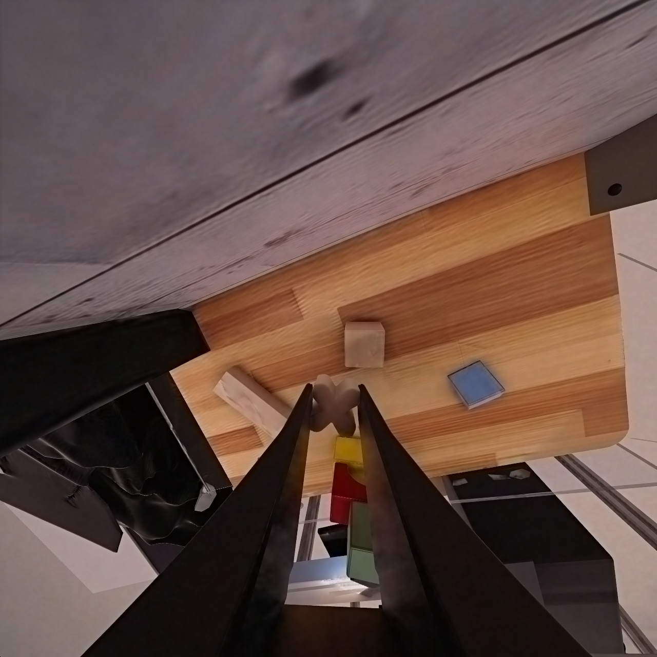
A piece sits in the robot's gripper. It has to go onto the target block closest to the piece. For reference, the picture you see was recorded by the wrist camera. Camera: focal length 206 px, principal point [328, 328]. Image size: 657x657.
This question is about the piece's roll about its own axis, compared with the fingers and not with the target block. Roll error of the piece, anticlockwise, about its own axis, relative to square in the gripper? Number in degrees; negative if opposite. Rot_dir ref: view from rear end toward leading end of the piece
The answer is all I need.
-8
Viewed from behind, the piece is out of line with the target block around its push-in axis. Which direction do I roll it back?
Counterclockwise
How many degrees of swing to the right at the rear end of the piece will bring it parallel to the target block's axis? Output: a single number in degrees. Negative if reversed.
-5
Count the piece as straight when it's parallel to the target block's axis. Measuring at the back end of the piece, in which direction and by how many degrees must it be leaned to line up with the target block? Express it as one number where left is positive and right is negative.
+5°
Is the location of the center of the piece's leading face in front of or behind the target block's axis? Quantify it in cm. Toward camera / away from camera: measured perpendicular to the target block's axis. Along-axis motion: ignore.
1.92 cm behind
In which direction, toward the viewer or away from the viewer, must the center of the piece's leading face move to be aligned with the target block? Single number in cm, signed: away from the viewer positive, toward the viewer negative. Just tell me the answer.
-1.92
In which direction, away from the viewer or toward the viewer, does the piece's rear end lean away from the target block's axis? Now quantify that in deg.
15° toward
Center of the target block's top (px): [364, 349]
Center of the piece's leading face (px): [334, 395]
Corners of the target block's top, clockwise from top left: [344, 330], [385, 330], [383, 368], [344, 367]
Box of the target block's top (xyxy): [344, 330, 385, 368]
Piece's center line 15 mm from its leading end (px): [333, 404]
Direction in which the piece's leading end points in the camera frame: [0.04, 0.01, 1.00]
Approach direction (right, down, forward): [0.12, -0.25, 0.96]
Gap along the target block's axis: 3.51 cm
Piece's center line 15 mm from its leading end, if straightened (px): [331, 410]
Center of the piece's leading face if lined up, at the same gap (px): [366, 369]
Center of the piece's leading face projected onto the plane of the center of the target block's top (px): [338, 371]
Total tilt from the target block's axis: 16°
